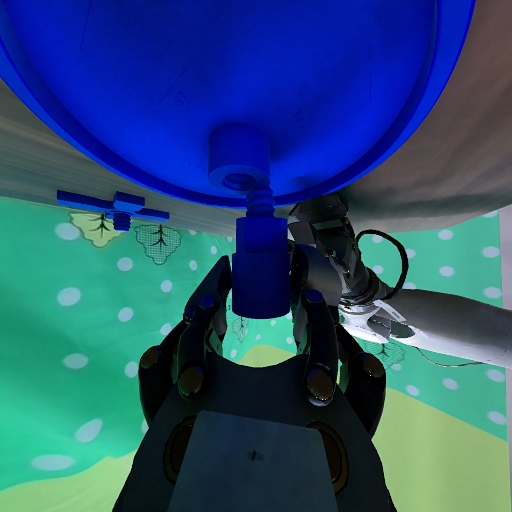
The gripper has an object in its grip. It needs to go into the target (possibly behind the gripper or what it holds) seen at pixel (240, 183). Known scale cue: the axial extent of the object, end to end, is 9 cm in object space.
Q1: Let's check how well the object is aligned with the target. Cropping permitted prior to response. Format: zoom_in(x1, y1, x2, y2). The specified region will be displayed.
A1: zoom_in(170, 140, 350, 320)
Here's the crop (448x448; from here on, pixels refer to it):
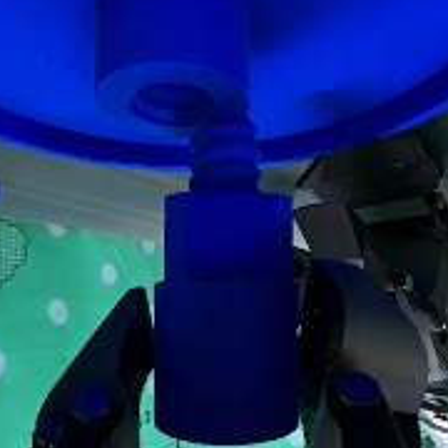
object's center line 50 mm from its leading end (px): (225, 285)
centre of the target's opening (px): (174, 107)
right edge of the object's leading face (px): (253, 122)
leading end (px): (224, 122)
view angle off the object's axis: 66.5 deg
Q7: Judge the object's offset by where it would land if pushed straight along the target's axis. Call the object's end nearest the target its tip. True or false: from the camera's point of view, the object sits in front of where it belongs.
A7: False
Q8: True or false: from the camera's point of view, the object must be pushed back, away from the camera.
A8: False
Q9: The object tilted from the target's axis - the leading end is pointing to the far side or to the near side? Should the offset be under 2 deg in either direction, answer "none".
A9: none
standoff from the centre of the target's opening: 0.7 mm
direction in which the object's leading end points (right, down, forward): [0.00, -1.00, 0.02]
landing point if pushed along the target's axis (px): (224, 119)
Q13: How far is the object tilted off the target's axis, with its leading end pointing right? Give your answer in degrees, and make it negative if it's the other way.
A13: -0.3
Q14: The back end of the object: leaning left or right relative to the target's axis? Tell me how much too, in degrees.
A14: right, 0.3 deg
